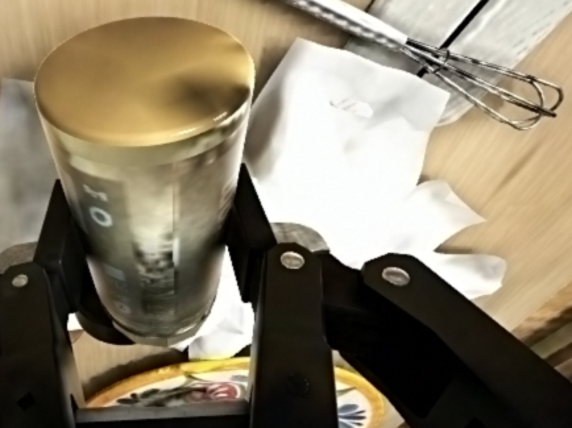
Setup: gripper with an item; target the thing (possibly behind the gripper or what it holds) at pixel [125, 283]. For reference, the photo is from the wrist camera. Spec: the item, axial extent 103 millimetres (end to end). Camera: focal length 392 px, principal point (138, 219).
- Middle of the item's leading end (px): (158, 294)
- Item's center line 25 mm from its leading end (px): (156, 262)
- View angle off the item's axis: 28 degrees
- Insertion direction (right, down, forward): [0.01, 0.78, 0.62]

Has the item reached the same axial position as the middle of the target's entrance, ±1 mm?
No
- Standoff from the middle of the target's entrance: 10.7 mm
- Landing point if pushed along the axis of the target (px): (158, 311)

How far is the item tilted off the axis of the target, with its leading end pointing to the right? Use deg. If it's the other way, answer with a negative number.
4

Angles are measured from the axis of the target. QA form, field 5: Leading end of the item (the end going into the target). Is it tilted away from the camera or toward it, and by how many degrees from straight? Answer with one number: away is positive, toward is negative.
13°

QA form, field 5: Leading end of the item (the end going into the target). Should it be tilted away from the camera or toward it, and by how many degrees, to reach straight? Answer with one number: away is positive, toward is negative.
-13°

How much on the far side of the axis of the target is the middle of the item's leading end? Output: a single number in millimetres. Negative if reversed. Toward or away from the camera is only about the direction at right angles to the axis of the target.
-16.5

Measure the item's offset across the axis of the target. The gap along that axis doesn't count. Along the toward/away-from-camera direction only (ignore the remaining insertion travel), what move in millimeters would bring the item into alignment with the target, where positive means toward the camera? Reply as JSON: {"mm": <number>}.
{"mm": -16.5}
